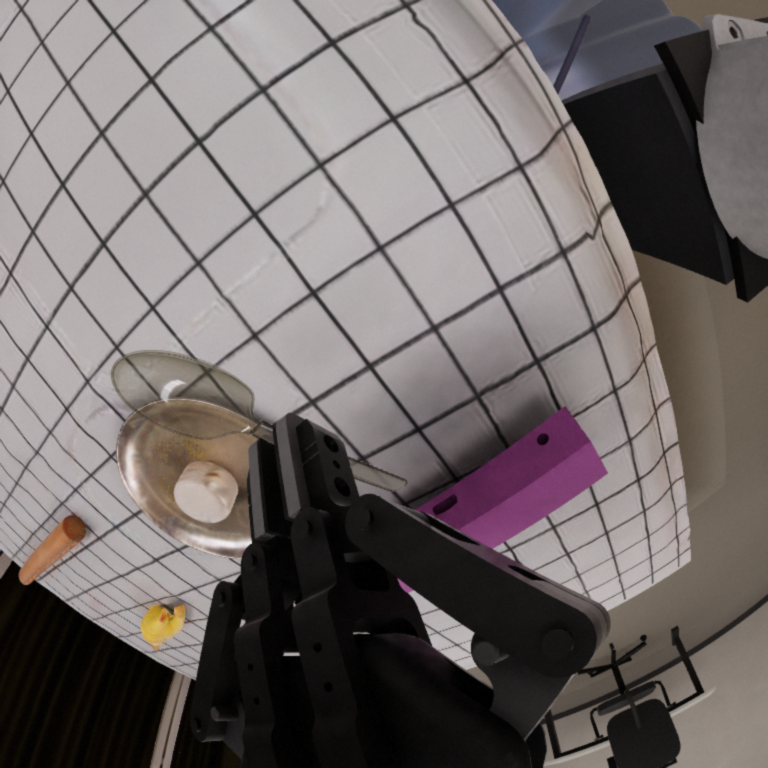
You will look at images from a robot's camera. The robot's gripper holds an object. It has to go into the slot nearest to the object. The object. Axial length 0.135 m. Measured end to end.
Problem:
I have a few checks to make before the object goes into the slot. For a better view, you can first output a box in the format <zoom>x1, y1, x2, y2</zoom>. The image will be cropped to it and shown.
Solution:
<zoom>340, 380, 510, 550</zoom>
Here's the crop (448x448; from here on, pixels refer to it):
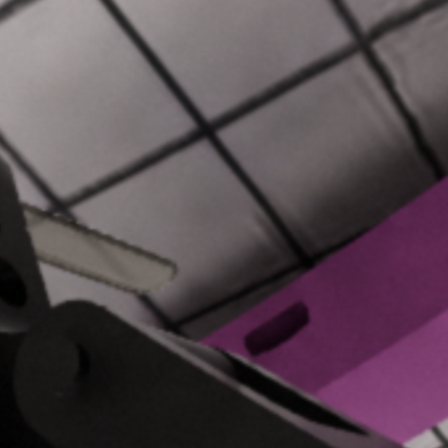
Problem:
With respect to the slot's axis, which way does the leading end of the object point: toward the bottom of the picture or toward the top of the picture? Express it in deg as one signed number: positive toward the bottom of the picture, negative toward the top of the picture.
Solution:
-3
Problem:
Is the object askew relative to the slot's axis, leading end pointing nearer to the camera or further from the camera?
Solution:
further
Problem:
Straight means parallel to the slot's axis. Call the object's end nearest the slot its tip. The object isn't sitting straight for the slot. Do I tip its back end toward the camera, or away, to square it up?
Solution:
Away
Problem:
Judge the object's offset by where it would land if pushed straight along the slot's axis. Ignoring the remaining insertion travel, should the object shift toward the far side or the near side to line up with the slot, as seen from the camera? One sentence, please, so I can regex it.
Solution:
It should shift toward the near side.
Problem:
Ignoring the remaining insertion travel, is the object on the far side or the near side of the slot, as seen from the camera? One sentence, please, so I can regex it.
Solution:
It is on the far side.
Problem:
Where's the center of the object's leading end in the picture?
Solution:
[166, 283]
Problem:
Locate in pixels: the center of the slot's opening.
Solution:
[277, 330]
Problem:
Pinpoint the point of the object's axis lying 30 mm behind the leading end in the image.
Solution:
[60, 243]
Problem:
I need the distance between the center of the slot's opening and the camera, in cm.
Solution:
19.7 cm
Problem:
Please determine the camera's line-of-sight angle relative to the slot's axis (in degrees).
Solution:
35°
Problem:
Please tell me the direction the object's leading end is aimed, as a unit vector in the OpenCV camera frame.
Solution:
[0.60, 0.41, 0.69]
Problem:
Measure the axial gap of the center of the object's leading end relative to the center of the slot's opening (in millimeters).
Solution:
22.9 mm
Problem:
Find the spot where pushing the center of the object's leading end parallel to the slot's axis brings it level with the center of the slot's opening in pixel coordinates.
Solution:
[236, 316]
